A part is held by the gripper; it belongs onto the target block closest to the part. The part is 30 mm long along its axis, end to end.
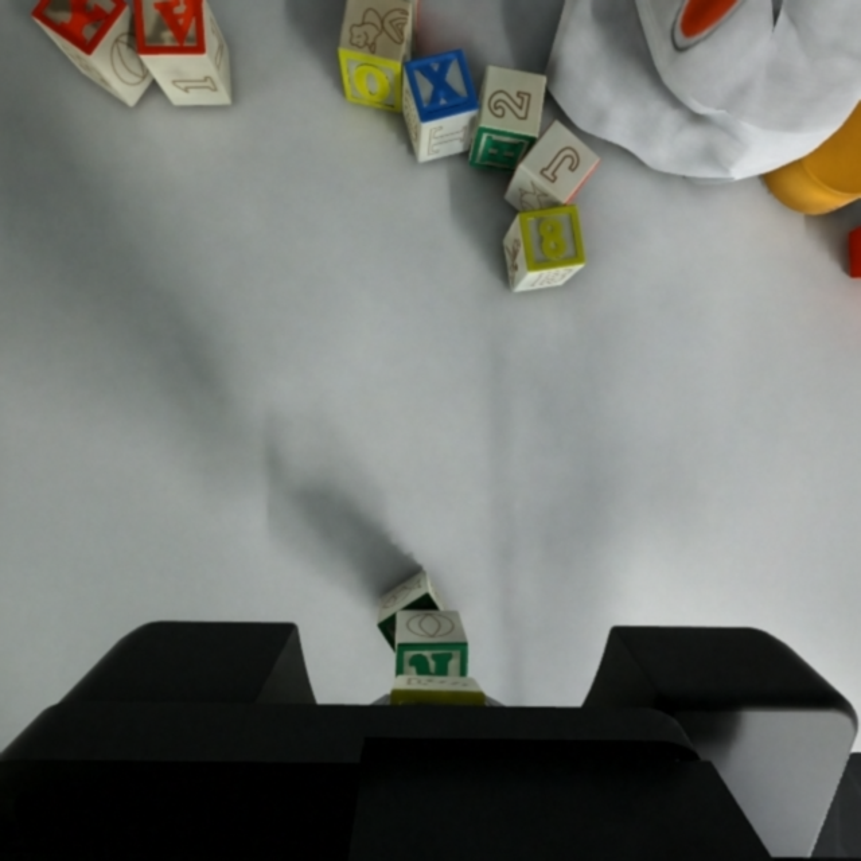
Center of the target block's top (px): [431, 679]
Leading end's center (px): [434, 723]
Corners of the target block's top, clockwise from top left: [395, 643], [469, 642], [467, 714], [393, 716]
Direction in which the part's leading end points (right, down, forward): [-0.01, 0.40, 0.91]
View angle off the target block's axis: 33°
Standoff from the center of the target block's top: 18.7 mm
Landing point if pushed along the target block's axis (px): [430, 689]
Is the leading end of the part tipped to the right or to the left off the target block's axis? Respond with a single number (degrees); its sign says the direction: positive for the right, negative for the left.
1
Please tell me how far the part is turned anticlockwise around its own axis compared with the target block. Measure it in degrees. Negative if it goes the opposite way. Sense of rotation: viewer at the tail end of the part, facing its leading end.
-1
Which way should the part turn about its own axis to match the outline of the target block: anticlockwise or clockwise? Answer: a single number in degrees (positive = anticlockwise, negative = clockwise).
1
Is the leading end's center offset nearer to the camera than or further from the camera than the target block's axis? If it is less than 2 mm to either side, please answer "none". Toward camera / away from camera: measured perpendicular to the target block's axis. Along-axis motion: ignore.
Further
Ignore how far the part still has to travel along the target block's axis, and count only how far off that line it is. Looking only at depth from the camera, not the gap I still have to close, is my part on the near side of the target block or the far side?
It's on the far side.
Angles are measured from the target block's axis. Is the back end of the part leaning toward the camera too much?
Yes
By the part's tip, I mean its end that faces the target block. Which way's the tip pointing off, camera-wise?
Away from the camera.
